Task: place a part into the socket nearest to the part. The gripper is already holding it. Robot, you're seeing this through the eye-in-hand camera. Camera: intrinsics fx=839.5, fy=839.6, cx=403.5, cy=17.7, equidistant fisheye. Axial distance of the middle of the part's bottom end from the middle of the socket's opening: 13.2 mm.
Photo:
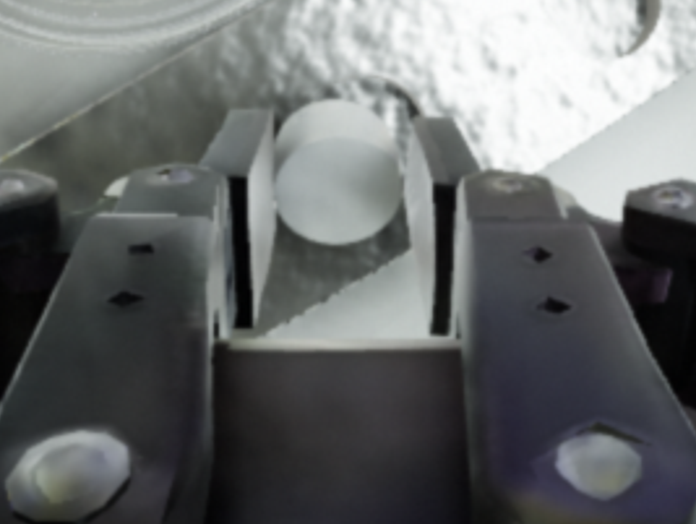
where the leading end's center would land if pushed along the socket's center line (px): (331, 149)
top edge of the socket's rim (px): (365, 74)
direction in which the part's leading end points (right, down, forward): [-0.14, -0.36, 0.92]
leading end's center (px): (332, 151)
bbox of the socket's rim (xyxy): [297, 74, 431, 208]
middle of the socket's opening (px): (364, 141)
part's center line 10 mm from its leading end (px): (337, 181)
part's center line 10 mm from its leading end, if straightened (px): (334, 153)

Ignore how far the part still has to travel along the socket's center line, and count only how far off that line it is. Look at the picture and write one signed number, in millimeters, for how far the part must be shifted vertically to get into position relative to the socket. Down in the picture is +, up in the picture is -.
-1 mm

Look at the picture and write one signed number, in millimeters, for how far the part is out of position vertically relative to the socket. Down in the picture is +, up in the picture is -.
+1 mm

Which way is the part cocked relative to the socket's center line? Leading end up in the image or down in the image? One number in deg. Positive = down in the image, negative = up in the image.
-28

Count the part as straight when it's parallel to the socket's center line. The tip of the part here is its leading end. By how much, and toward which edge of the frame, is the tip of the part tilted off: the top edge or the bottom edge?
28° toward the top edge
